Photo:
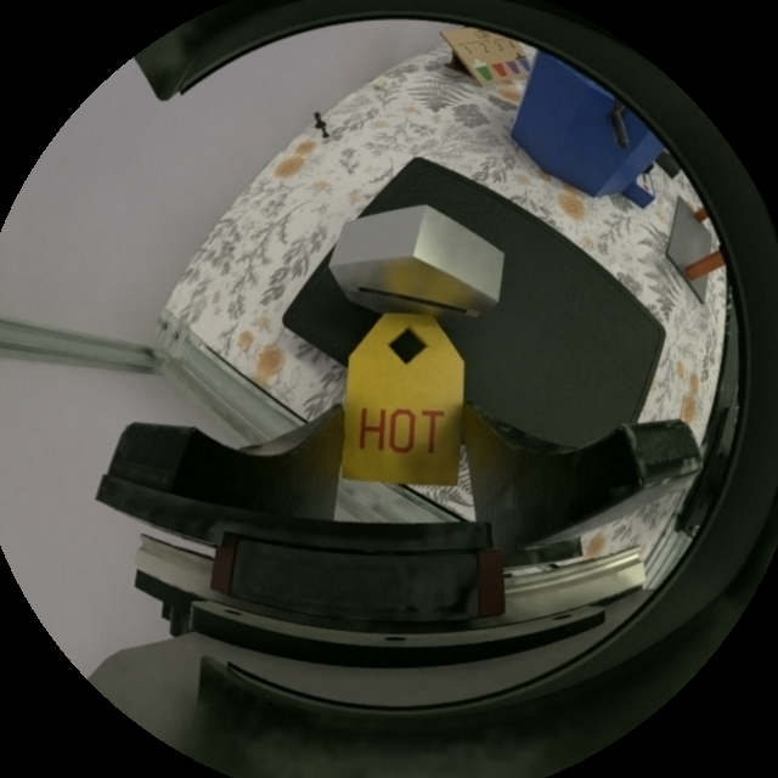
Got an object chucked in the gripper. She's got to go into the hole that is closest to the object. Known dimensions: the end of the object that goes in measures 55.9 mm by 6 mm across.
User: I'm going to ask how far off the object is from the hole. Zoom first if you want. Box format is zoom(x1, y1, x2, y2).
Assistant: zoom(300, 180, 610, 490)
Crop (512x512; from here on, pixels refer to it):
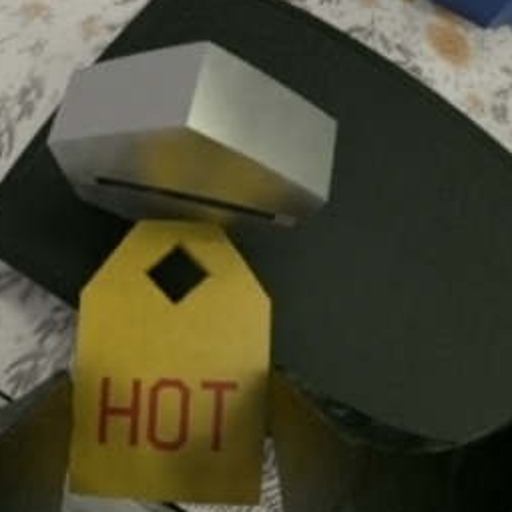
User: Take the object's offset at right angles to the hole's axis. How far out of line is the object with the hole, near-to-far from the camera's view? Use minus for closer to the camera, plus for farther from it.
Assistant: +18.9 mm
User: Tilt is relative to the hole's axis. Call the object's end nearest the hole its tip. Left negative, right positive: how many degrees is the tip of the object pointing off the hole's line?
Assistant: -10°
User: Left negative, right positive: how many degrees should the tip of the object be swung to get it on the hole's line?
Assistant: 10°
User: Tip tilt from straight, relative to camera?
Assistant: 5° away from the camera.
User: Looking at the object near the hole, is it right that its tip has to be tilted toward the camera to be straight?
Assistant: Yes
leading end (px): (178, 224)
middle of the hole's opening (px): (183, 196)
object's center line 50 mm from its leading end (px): (171, 371)
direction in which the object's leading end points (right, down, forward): [0.06, -0.99, 0.12]
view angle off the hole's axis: 70°
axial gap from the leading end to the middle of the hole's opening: 3.4 mm
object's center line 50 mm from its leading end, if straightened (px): (145, 367)
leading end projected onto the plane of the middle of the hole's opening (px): (180, 215)
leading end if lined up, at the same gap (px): (181, 206)
